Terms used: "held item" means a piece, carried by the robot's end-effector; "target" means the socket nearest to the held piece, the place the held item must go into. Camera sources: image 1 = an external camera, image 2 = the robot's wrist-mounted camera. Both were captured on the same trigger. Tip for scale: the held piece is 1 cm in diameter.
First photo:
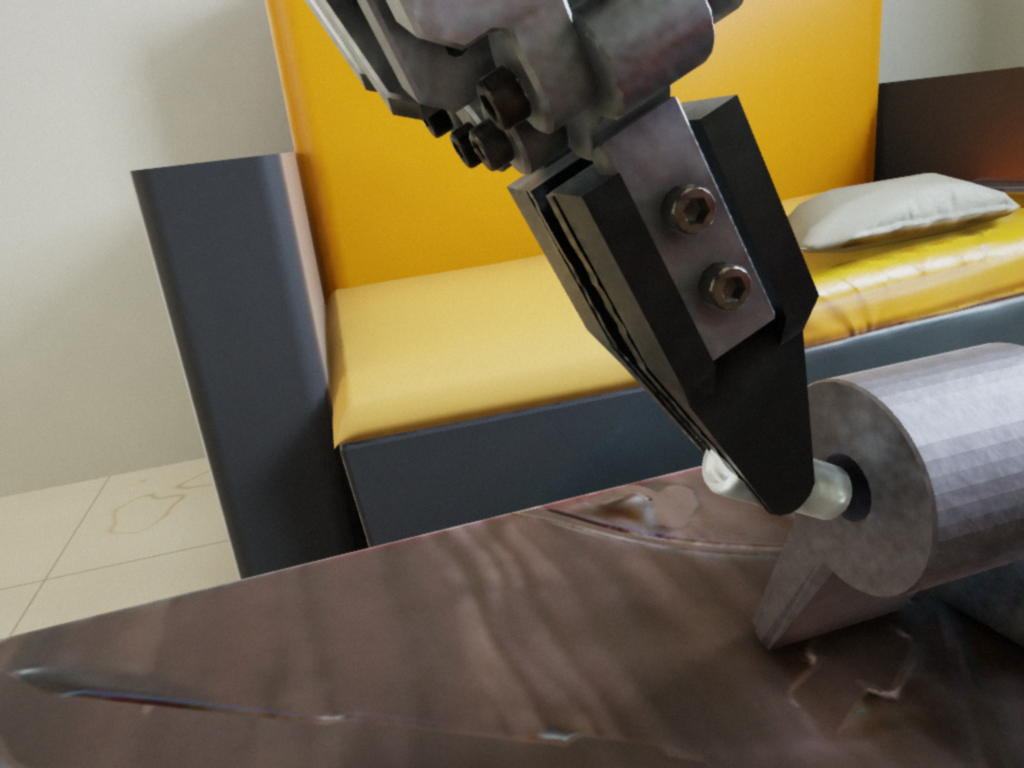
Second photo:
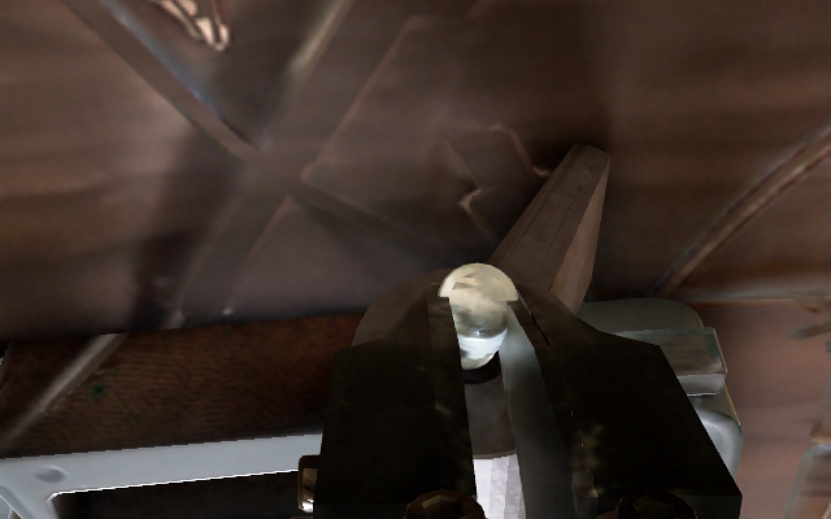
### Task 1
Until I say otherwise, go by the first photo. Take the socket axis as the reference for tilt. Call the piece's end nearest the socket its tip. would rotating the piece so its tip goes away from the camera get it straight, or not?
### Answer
no

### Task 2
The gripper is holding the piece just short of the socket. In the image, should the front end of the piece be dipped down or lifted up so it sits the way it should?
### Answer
up
